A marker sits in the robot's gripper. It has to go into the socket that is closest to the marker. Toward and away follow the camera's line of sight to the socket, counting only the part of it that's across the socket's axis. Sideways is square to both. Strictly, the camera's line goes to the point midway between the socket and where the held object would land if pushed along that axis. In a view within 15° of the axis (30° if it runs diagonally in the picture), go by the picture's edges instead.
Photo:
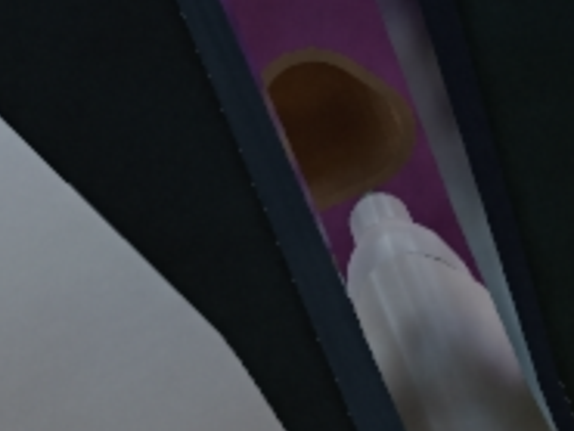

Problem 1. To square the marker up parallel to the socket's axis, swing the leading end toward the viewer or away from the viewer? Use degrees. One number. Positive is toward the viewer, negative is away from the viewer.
0
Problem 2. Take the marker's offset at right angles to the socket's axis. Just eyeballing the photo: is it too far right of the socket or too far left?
It's too far right.
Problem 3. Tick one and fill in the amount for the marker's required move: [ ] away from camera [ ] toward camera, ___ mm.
Toward camera, 3.8 mm
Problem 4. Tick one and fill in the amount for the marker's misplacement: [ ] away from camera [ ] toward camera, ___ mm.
Away from camera, 3.8 mm
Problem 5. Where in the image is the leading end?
x=369, y=197
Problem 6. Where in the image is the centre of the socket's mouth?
x=322, y=132
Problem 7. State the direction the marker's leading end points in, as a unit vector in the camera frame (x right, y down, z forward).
[-0.09, -0.35, 0.93]
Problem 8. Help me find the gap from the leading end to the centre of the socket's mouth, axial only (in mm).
7.4
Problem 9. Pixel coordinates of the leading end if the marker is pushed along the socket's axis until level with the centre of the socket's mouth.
x=355, y=162
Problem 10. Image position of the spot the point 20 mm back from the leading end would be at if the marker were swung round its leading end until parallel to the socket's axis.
x=409, y=296
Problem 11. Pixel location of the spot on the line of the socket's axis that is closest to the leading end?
x=336, y=167
